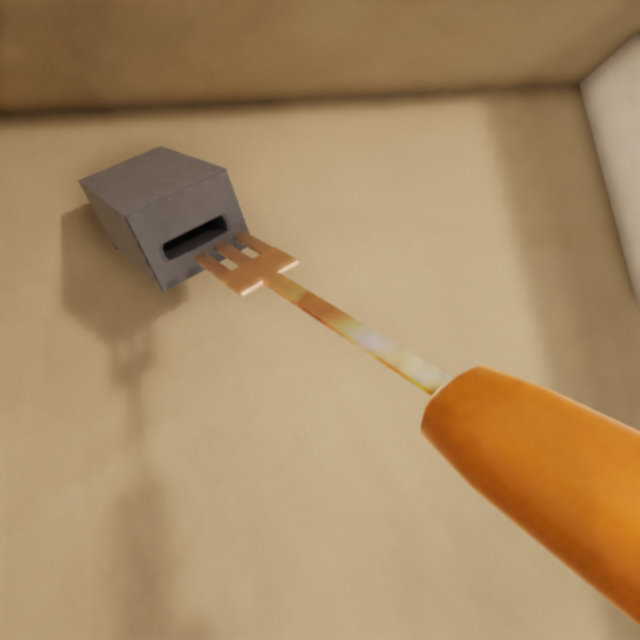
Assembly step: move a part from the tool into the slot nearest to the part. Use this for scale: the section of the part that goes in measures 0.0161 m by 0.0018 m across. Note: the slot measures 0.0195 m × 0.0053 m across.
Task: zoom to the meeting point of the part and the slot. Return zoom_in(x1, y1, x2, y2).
zoom_in(120, 150, 380, 410)
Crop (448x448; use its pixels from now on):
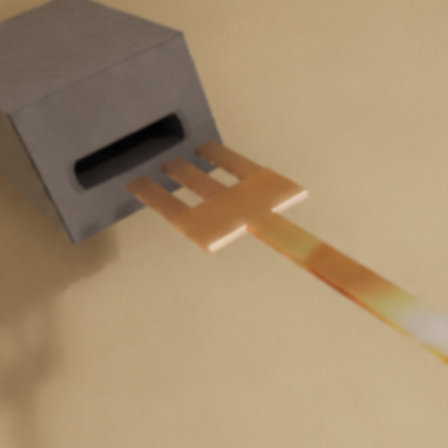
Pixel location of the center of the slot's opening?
(130, 151)
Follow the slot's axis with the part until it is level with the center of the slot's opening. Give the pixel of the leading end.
(135, 142)
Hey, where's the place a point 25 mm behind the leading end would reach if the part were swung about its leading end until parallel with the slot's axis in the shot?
(250, 214)
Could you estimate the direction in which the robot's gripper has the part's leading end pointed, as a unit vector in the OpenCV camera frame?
[-0.58, -0.36, 0.73]
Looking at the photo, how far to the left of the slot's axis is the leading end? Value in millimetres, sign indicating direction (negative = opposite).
-1.0
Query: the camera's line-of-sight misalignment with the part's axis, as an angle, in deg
29°
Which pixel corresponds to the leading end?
(169, 163)
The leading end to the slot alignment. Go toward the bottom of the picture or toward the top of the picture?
Down
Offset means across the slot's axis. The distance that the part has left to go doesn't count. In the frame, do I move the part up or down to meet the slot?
down
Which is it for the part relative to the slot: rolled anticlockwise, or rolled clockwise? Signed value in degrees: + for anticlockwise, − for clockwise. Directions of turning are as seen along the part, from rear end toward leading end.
0
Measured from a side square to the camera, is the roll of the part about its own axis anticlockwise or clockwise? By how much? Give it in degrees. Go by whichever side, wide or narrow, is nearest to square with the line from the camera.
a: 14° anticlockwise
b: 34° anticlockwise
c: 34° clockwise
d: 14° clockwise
c
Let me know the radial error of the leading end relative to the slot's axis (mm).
1.6 mm
